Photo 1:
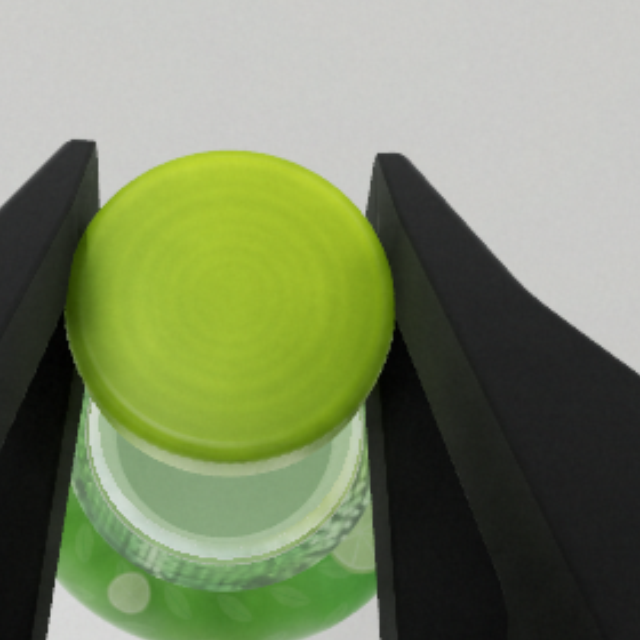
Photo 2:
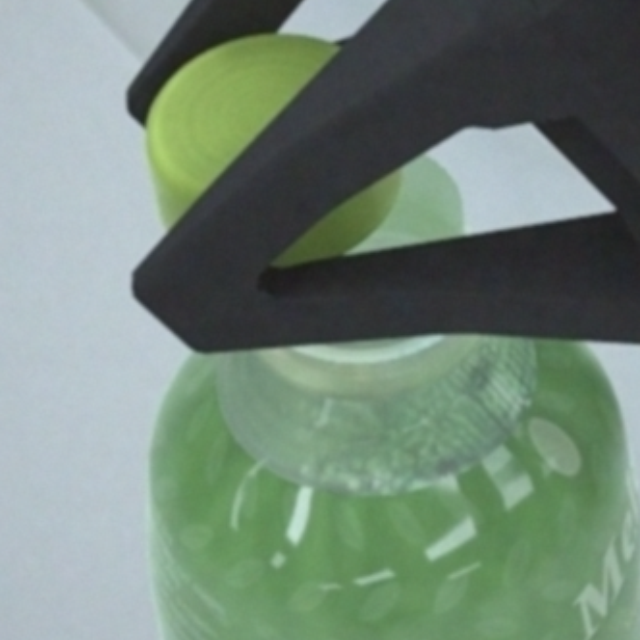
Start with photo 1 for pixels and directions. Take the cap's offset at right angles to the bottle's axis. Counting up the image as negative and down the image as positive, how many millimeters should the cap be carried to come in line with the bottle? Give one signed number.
+9 mm

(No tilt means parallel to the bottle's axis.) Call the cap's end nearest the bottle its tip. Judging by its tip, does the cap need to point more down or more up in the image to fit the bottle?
up

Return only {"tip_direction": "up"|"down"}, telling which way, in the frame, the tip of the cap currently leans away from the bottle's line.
{"tip_direction": "down"}
